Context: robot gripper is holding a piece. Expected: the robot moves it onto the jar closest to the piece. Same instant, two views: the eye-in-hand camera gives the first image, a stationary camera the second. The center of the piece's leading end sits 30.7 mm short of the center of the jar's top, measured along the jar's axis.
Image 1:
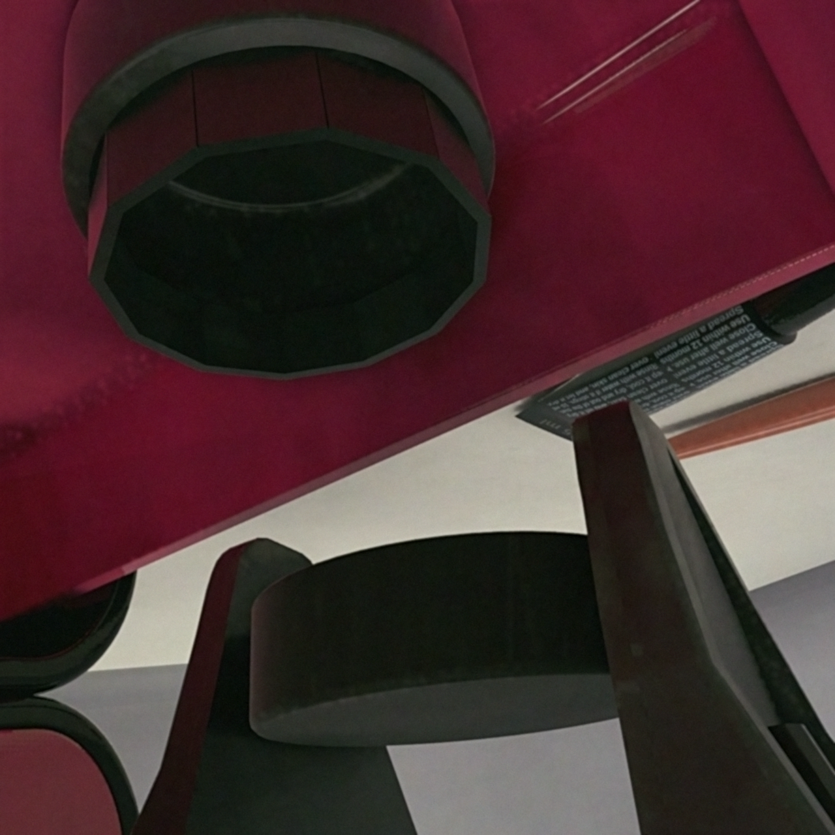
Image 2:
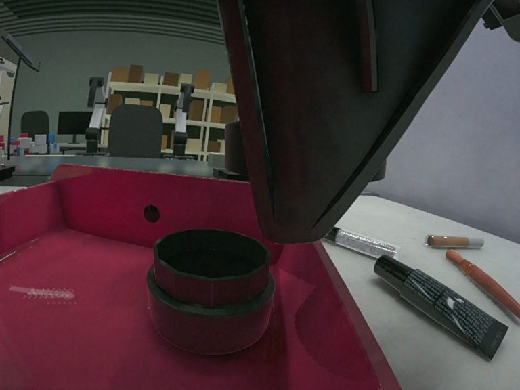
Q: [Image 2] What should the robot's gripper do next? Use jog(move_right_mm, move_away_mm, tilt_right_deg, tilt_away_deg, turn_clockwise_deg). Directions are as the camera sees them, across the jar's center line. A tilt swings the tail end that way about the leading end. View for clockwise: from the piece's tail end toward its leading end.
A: jog(-26.6, 4.0, 5, 3, 0)
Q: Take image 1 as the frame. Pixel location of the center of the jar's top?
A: (301, 280)
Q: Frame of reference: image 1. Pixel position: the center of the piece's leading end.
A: (458, 599)
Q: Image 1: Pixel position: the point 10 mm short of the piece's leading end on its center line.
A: (467, 688)
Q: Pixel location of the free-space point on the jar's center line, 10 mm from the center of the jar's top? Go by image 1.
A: (312, 361)
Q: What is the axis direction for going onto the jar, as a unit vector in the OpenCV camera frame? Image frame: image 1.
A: [-0.17, -0.89, 0.43]
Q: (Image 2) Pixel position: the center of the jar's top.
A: (212, 248)
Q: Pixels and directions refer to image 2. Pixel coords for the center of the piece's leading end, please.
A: (305, 169)
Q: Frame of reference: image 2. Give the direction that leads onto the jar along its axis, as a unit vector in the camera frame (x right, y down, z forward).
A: [-0.11, 0.97, 0.19]
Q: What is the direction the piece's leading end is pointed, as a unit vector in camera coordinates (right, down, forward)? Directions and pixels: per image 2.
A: [-0.02, 0.97, 0.24]
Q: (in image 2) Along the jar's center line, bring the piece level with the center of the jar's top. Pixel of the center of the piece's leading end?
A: (290, 262)
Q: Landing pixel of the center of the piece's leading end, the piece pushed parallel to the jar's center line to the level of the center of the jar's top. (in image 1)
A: (413, 374)
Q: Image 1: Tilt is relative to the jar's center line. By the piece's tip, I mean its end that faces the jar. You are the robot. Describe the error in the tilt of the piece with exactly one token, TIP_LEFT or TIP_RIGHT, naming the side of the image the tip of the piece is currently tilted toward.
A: TIP_RIGHT
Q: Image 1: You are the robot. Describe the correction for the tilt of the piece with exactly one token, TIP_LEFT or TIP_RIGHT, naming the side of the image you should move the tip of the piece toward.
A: TIP_LEFT
